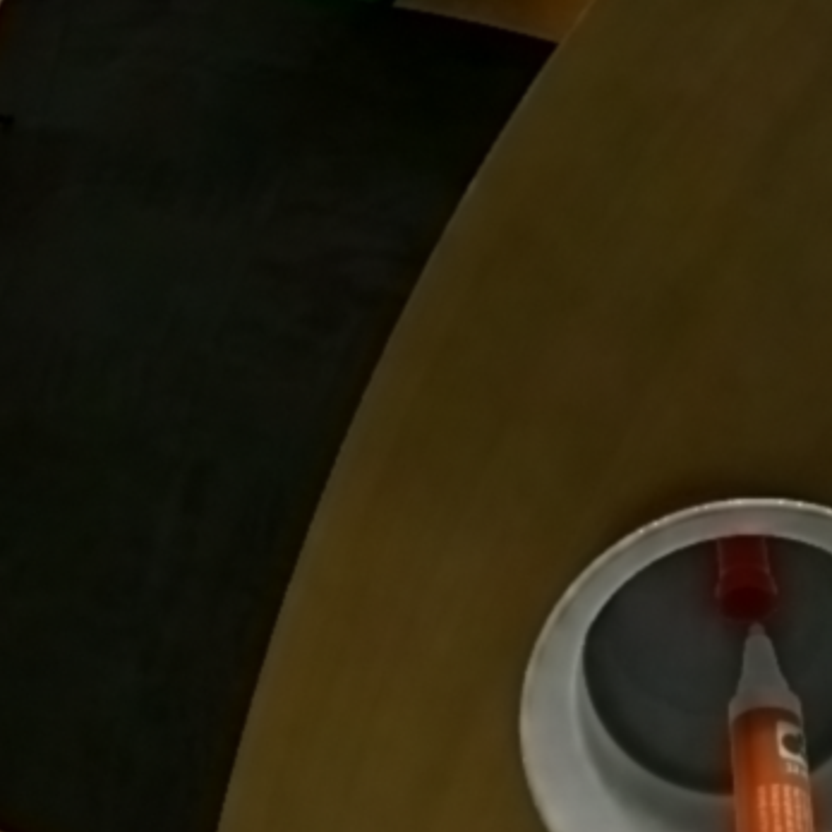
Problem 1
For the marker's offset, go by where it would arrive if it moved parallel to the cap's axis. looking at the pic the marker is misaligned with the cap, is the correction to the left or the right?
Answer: to the left
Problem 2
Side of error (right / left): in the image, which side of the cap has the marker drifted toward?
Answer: Right
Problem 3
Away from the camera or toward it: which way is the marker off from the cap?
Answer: away
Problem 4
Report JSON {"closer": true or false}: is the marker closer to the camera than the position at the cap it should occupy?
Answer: {"closer": false}
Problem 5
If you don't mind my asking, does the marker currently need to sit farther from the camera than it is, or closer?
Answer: closer
